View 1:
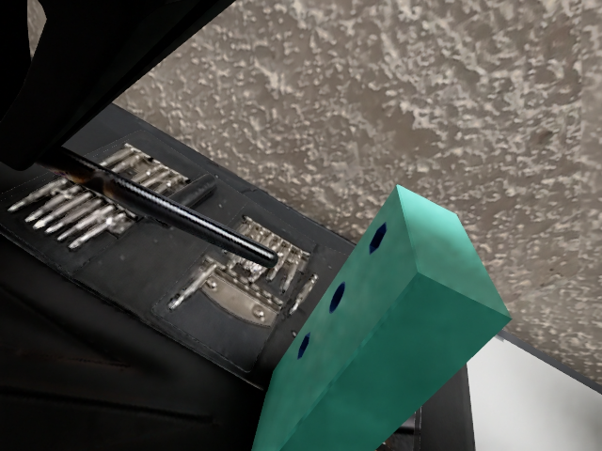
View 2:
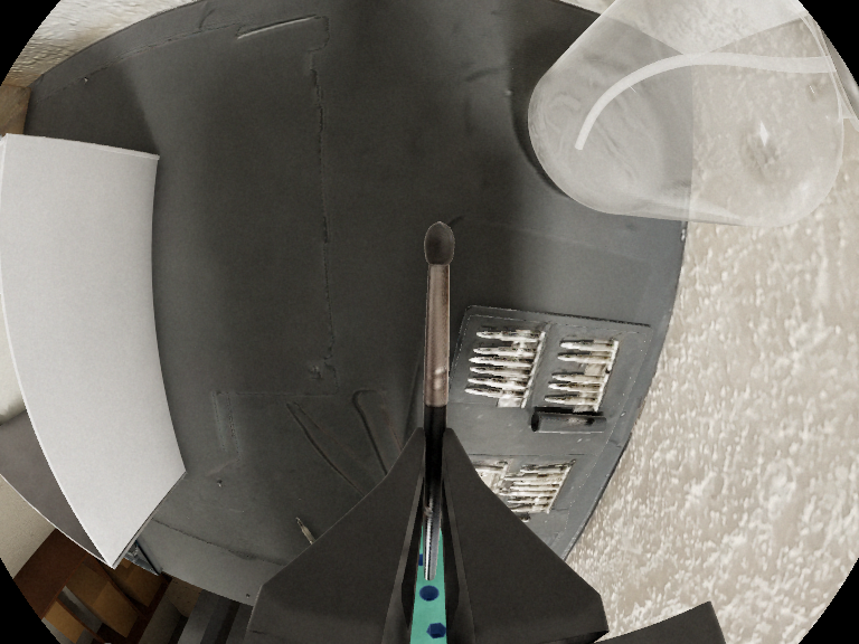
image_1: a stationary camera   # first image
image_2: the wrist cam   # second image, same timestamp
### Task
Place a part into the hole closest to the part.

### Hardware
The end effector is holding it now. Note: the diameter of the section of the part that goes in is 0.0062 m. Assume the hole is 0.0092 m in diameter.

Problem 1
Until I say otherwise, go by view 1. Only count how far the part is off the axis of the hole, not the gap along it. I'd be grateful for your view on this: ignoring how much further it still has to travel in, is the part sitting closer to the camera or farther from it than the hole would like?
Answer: closer
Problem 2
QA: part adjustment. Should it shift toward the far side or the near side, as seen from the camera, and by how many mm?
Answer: Far side, 1.8 mm
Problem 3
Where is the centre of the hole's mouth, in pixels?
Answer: [337, 297]
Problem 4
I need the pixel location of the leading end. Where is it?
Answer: [277, 262]
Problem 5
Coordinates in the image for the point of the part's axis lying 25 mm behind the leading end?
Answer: [197, 225]
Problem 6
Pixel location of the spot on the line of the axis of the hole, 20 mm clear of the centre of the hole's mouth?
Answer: [276, 268]
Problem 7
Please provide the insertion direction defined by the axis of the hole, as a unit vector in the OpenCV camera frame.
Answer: [0.89, 0.44, 0.09]
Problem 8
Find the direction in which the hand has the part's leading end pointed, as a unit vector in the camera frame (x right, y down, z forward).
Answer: [0.90, 0.43, 0.07]
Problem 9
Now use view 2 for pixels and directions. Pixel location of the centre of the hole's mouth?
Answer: [429, 593]
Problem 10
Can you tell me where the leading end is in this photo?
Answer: [429, 578]
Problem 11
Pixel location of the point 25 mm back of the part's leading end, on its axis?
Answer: [430, 548]
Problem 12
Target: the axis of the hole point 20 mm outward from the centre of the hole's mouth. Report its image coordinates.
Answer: [429, 574]
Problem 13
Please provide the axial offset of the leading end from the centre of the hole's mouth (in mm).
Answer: 20.4
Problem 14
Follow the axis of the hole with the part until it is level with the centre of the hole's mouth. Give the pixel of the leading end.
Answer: [428, 596]
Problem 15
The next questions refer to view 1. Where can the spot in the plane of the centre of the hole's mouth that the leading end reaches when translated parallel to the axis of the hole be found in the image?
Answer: [340, 292]
